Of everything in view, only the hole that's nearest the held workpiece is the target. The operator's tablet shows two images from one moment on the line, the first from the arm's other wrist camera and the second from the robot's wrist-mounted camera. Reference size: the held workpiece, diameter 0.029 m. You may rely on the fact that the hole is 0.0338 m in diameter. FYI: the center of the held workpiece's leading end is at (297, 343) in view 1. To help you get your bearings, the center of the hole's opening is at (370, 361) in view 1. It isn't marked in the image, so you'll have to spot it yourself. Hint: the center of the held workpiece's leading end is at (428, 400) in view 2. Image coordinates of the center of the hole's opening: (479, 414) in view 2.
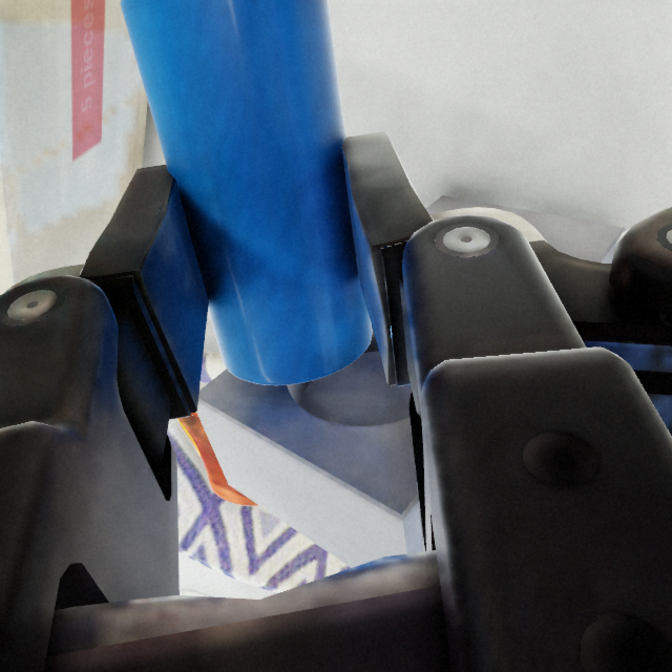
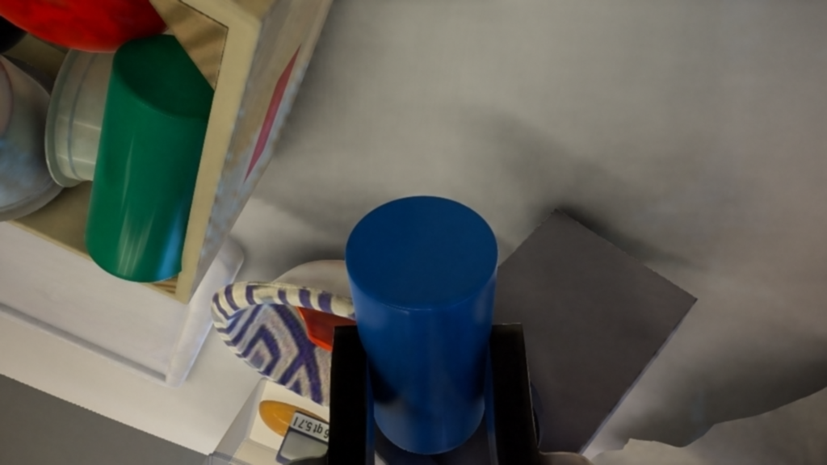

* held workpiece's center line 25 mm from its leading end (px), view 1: (271, 219)
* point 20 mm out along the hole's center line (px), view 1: (357, 275)
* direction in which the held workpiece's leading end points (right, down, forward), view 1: [0.15, 0.86, 0.48]
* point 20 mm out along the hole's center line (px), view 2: (481, 387)
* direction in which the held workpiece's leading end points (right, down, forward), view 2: [0.04, 0.69, 0.73]
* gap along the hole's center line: 5.7 mm
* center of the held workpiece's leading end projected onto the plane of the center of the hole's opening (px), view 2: (429, 408)
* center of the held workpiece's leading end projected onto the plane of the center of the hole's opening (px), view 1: (303, 366)

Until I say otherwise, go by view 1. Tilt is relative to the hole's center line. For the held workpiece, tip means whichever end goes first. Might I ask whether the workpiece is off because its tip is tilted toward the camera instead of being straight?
Yes

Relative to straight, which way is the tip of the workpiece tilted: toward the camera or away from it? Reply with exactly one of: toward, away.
toward

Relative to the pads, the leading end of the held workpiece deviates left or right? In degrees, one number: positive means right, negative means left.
1

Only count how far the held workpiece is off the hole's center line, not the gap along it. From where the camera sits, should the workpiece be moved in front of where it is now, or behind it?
in front

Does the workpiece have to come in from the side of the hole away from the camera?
Yes

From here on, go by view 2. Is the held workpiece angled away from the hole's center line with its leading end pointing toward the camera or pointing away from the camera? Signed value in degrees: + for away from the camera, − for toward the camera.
-9

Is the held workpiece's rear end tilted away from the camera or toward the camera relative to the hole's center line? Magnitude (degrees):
9° away
